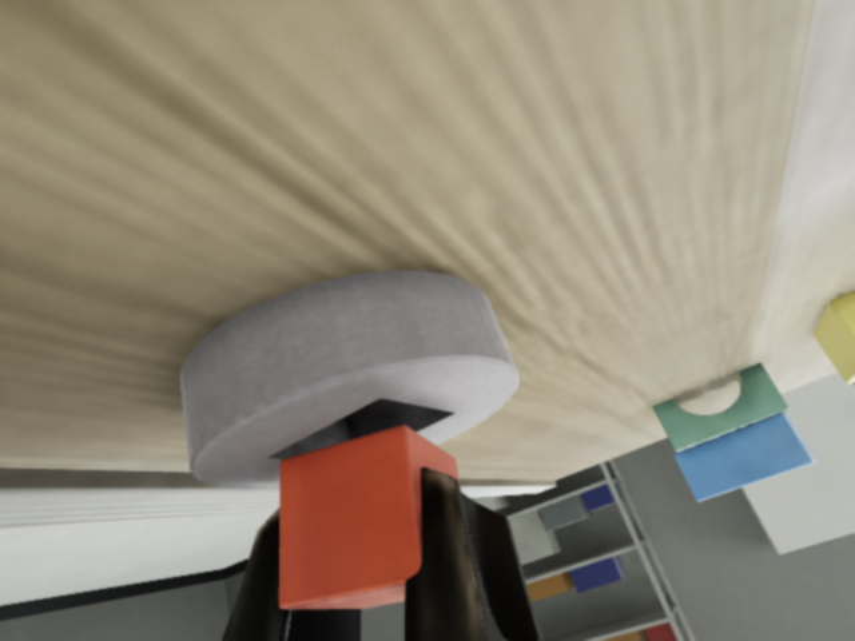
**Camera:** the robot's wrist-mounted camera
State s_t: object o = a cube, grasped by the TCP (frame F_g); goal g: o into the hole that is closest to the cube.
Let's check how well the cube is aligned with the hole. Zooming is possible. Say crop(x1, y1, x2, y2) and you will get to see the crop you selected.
crop(150, 280, 490, 620)
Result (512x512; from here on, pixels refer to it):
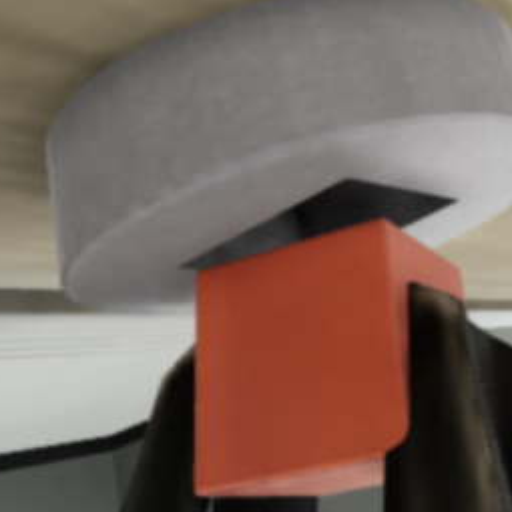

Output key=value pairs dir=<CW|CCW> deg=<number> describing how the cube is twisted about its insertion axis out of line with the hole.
dir=CW deg=10

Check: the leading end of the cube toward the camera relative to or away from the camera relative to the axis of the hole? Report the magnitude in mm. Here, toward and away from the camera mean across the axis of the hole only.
away, 1.7 mm
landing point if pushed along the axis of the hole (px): (327, 235)
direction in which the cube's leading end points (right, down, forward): [-0.13, -0.84, 0.52]

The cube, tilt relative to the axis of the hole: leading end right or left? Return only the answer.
right

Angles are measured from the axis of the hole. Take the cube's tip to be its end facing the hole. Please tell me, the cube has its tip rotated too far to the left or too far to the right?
Too far to the right.

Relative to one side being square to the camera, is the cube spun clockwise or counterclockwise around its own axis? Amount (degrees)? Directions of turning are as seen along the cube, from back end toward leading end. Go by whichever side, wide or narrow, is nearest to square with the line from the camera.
counterclockwise, 26 degrees
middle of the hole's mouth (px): (325, 232)
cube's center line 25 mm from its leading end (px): (351, 453)
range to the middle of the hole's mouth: 12.5 cm
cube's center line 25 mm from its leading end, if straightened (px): (382, 447)

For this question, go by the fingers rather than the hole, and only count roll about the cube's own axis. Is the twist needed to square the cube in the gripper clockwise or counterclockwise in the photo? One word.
counterclockwise

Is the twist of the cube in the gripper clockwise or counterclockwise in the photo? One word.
clockwise
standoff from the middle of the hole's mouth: 5.2 mm

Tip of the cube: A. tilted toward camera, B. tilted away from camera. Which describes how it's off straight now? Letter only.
B

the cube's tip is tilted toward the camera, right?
no
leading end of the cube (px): (335, 268)
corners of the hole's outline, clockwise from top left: (174, 268), (347, 177), (460, 200), (310, 272)
